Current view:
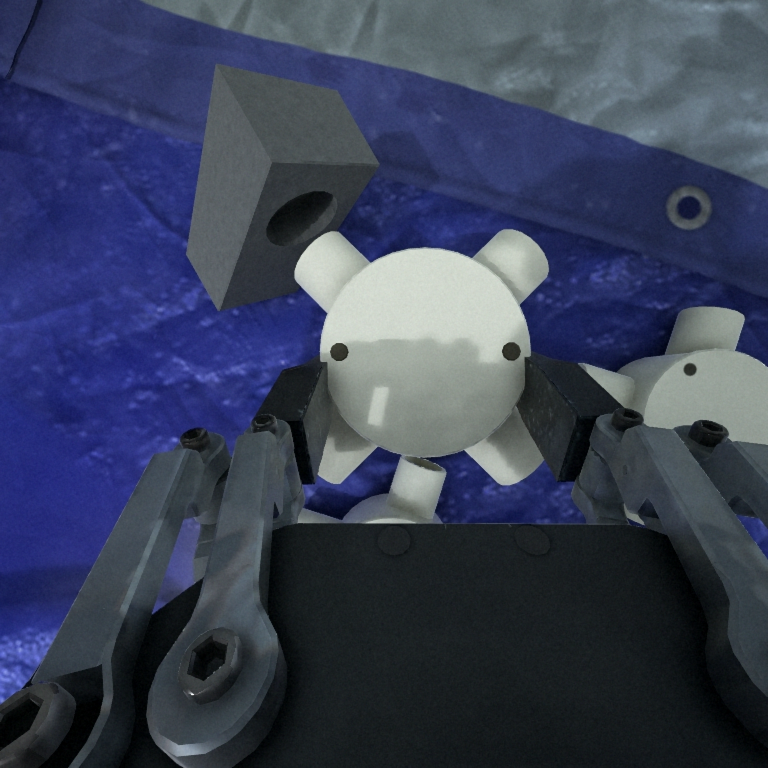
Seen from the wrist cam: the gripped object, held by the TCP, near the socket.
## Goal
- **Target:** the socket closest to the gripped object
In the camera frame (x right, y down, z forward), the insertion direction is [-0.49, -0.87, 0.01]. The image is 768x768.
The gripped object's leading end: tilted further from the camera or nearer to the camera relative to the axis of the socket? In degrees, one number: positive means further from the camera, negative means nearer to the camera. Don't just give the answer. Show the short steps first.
If it were straight, the gripped object would be seen about 67° from end-on
It's seen about 67° from end-on
Its tail end leans 67 - 67 = 0°
Final answer: 0
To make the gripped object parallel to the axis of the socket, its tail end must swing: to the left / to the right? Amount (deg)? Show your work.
Leading end at (317, 257)
50 mm back along its center line: (410, 349)
If it were straight, that would be at (382, 371)
The difference has a component of 34.9 px to the right
At about 2.64 px/mm, that's 34.9 / 2.64 = 13.2 mm
Its tail end leans asin(13.2 / 50) = 15° that way, so its leading end points to the left
Final answer: left, 15°
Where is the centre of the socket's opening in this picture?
(302, 220)
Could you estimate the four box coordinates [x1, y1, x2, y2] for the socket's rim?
[266, 191, 337, 245]
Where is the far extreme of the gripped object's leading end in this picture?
(324, 268)
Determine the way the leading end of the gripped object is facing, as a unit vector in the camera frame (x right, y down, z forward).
[-0.71, -0.71, 0.03]
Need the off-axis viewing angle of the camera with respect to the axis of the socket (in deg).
61°
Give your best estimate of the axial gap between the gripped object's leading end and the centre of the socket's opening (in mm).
14.9 mm
